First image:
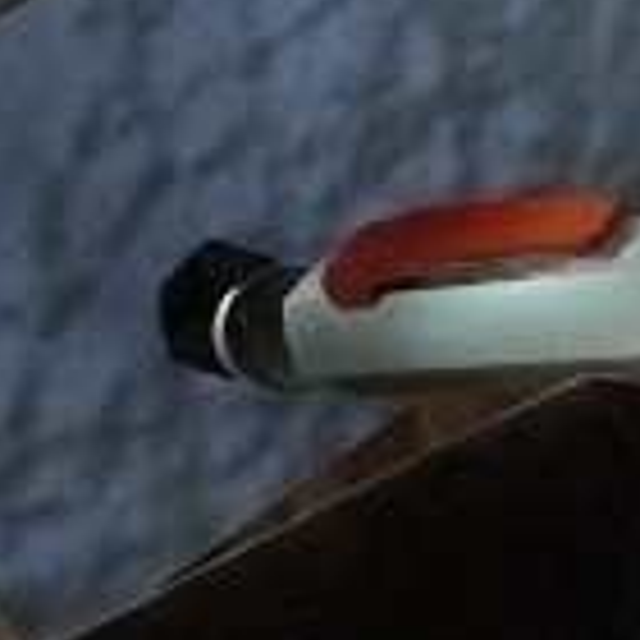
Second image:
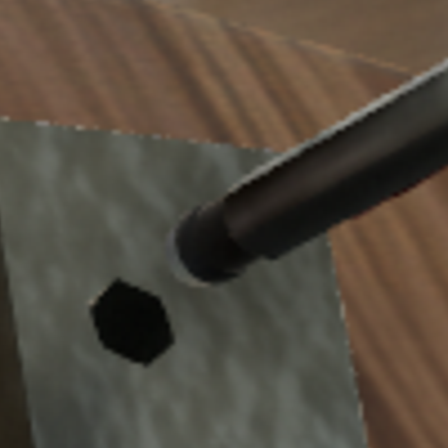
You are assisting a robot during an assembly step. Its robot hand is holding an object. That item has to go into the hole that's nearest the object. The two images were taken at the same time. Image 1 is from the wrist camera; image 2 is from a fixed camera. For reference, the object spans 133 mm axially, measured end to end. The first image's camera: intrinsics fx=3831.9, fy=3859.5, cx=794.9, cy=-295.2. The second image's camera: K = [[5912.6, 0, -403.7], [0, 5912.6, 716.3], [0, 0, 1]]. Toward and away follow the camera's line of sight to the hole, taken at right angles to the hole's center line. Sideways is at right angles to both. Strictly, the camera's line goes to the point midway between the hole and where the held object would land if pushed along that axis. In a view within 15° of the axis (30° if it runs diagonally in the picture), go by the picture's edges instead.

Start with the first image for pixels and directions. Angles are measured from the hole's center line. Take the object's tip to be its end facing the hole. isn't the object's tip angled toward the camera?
yes
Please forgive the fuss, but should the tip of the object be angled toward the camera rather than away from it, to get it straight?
No
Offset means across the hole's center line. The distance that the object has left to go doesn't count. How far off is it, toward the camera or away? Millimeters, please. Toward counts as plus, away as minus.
+2 mm
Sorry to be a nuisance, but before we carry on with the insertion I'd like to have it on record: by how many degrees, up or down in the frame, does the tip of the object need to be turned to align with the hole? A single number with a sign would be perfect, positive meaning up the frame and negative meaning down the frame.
+10°
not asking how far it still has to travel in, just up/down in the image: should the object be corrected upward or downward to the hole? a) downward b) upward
b
